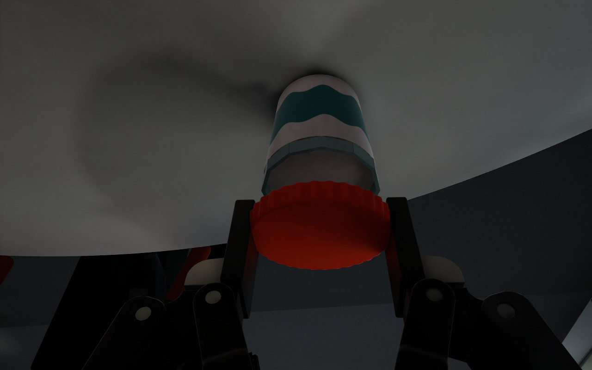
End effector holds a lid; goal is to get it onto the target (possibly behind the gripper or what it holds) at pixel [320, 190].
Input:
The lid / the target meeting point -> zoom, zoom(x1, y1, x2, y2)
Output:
zoom(200, 120, 440, 360)
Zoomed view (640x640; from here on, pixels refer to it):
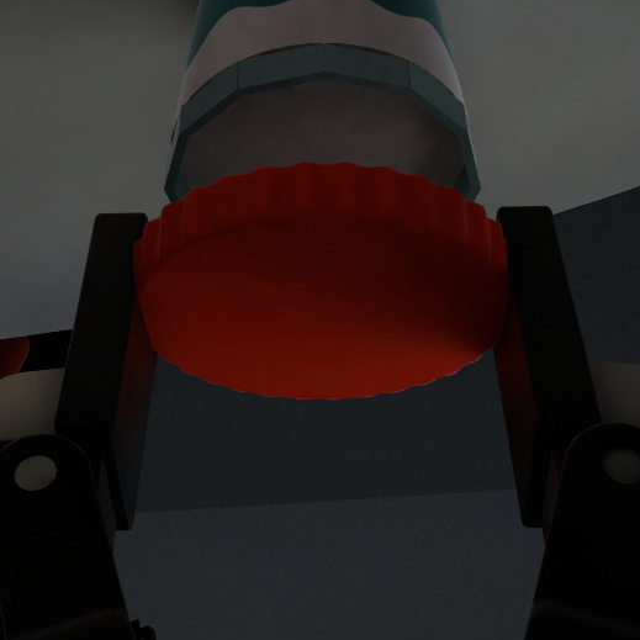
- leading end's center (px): (320, 269)
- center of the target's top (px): (321, 189)
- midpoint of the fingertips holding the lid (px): (318, 246)
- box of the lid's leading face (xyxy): [130, 158, 512, 355]
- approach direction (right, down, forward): [0.02, -0.73, 0.68]
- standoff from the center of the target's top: 14.7 mm
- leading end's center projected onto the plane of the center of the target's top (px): (318, 190)

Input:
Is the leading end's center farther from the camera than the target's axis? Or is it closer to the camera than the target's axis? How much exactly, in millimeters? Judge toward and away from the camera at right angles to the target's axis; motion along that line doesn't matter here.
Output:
0.3 mm farther

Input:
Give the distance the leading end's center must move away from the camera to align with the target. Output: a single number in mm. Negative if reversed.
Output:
-0.3

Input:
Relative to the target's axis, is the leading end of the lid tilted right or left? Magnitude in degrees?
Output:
0 degrees

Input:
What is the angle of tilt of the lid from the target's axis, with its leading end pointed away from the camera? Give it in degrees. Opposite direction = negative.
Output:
-7

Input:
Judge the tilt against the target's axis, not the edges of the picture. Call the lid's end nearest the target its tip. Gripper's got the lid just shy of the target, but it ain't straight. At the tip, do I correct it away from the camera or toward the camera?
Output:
Away
